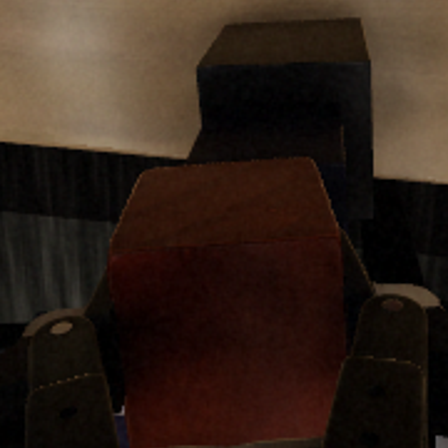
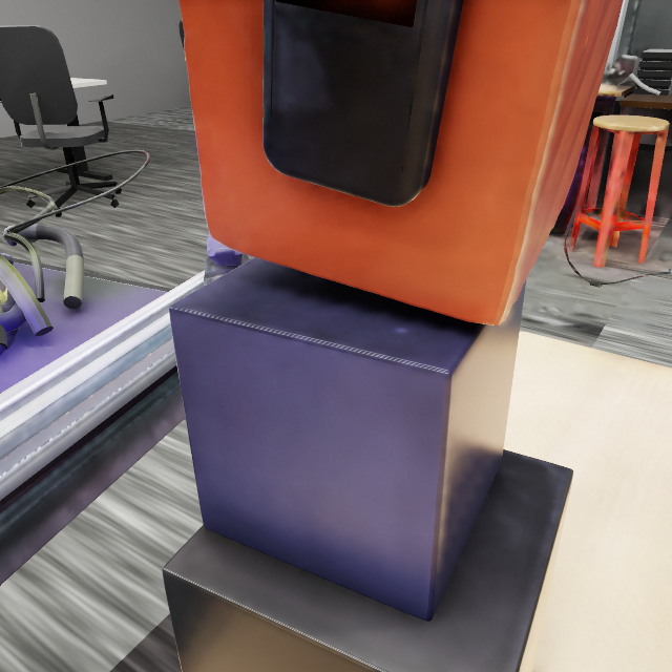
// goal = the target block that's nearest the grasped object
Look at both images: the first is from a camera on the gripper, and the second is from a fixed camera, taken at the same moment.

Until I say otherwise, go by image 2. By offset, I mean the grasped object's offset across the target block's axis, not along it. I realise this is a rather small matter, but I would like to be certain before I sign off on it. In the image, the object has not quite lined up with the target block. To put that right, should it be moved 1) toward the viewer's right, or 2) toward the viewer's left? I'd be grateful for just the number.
2
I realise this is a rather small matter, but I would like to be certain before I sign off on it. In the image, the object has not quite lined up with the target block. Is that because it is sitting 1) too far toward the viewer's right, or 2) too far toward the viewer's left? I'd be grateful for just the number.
1
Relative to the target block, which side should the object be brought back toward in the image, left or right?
Left
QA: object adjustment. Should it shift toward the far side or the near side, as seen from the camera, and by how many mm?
Near side, 6.4 mm
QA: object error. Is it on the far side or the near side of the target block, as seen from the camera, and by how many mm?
Far side, 6.4 mm
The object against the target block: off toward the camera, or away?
away
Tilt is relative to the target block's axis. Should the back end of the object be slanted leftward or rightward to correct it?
It should be slanted leftward.
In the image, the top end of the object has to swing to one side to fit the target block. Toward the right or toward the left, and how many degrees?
Toward the left, 3°
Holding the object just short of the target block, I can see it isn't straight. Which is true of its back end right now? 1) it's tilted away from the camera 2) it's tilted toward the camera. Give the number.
2
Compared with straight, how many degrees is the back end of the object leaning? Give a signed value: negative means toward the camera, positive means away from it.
-11°
